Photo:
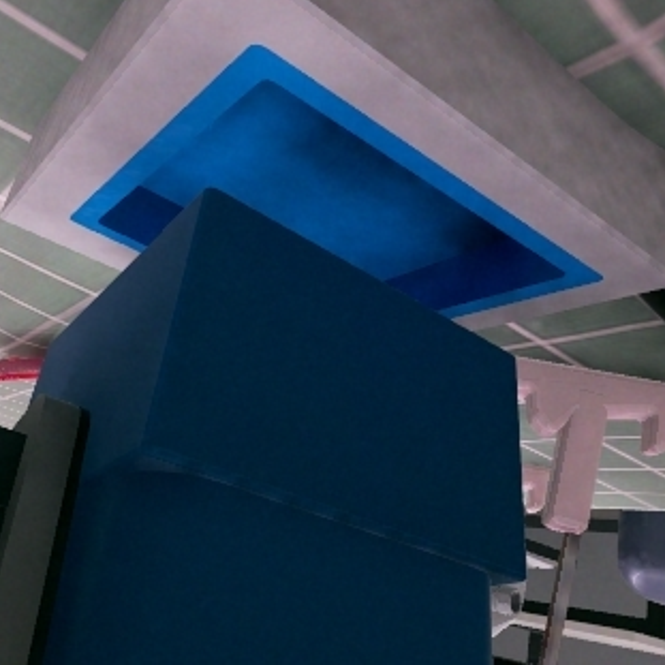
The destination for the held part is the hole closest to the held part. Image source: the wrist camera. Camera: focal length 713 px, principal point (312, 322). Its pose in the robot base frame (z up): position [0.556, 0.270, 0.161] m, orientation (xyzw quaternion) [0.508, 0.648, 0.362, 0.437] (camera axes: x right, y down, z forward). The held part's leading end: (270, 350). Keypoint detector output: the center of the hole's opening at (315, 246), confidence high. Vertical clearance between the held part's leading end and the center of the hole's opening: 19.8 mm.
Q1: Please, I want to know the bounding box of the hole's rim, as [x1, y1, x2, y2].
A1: [95, 76, 569, 336]
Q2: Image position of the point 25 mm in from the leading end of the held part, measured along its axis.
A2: (249, 480)
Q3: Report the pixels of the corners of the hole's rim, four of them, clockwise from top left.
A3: (95, 222), (266, 76), (569, 275), (341, 336)
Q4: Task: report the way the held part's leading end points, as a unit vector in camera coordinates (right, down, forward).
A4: [0.11, -0.84, 0.52]
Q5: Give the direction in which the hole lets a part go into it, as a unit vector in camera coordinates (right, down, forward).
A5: [0.20, -0.91, 0.36]
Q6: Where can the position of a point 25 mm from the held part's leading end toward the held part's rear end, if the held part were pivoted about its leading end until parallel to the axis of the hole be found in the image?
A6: (238, 484)
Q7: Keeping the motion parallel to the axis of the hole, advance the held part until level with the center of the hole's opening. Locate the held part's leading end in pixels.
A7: (292, 256)
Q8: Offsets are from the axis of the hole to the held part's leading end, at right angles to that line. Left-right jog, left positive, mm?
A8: -3.8 mm
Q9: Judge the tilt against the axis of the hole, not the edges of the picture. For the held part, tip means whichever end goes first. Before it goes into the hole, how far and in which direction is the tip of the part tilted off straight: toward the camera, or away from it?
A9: 11.1° away from the camera
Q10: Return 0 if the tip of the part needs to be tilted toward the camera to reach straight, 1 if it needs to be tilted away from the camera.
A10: 0
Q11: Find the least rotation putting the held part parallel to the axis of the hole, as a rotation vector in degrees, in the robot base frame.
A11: [4, 11, 0]
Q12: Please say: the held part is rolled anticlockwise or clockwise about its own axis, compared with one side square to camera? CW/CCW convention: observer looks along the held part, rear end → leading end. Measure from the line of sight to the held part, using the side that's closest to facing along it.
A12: Clockwise
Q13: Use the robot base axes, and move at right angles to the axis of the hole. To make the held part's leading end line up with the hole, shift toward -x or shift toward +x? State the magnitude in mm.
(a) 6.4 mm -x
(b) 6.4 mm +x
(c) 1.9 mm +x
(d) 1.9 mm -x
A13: a
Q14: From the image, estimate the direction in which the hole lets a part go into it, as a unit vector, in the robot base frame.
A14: [0.00, 0.00, -1.00]
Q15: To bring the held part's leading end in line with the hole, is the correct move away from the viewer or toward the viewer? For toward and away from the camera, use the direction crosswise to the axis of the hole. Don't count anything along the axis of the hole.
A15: Toward
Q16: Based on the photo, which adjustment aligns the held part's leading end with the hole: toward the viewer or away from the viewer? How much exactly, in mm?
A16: Toward, 6.5 mm
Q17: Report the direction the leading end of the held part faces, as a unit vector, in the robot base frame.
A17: [0.19, -0.07, -0.98]
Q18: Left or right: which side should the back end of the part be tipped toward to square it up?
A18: Left
